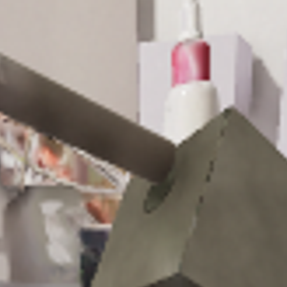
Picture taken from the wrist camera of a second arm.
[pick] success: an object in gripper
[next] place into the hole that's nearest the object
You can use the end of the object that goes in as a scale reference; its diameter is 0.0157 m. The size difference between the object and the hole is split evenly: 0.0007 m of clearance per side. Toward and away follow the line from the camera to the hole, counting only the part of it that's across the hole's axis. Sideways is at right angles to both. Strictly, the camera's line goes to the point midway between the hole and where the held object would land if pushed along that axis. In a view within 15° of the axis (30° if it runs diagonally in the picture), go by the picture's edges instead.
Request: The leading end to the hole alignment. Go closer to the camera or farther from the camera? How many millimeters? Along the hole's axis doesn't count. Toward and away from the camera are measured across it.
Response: Can't tell exactly from this view: somewhere between 4 mm closer and 11 mm farther. I'd look again from closer, or from another side.

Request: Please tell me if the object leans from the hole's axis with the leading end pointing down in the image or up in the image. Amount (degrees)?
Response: Up, 11°

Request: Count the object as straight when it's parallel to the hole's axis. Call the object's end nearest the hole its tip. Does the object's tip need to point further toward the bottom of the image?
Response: Yes

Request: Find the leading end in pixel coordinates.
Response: (164, 163)

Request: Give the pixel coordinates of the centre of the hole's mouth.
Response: (159, 189)

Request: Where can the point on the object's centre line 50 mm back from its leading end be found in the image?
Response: (38, 102)

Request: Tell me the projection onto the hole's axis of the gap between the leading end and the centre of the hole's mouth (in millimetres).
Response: 4 mm

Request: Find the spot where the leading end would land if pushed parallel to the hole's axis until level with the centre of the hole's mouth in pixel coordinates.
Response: (173, 170)
